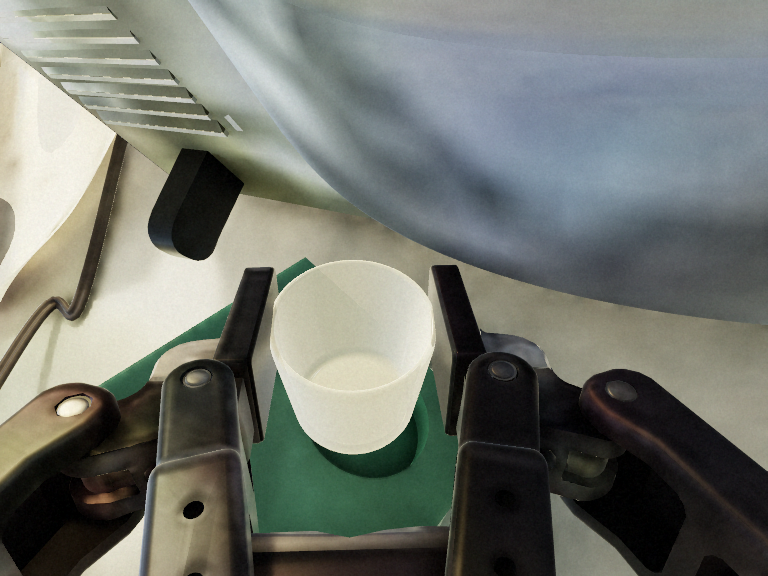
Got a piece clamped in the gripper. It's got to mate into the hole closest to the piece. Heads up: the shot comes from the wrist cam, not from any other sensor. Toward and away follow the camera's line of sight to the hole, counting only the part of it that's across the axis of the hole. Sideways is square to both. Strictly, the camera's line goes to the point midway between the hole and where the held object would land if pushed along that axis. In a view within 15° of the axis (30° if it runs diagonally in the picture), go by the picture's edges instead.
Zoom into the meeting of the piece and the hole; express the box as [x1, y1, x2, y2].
[180, 266, 490, 576]
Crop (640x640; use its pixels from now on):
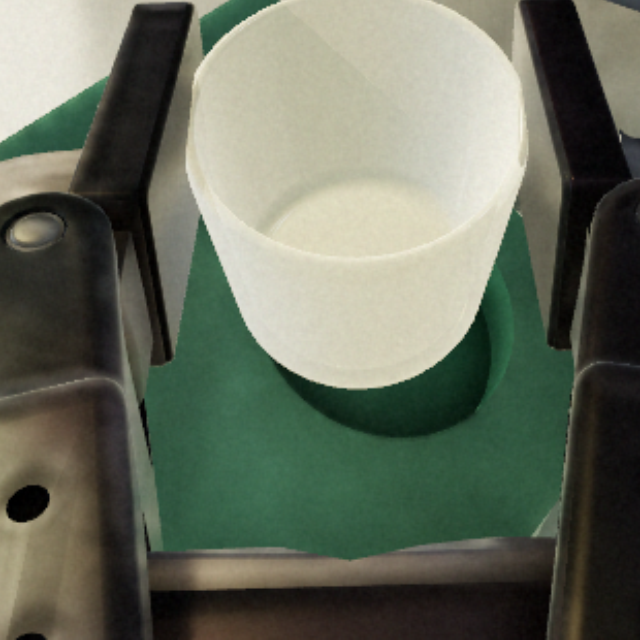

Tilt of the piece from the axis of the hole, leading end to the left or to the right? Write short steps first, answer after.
Leading end at (360, 278)
30 mm back along its center line: (358, 155)
If it were straight, that would be at (422, 163)
The difference has a component of 59.2 px to the left
At about 8.45 px/mm, that's 59.2 / 8.45 = 7.0 mm
Its tail end leans asin(7.0 / 30) = 13° that way, so its leading end points to the right
Answer: right

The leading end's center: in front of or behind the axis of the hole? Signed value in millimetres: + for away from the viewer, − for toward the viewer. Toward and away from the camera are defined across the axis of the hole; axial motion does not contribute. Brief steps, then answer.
Leading end at (360, 278), hole at (388, 304)
Gap along the axis ≈ 7.2 mm
Pushed straight in, it lands at (348, 301)
Its miss has a component of 17.6 px toward the viewer
Scale that way ≈ 6.2 px/mm
Offset = 17.6 / 6.2 = 2.8 mm
Answer: -2.8
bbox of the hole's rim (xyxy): [255, 189, 513, 437]
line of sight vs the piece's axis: 28 deg
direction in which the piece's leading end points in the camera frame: [-0.03, 0.64, 0.77]
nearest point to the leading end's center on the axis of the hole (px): (401, 282)
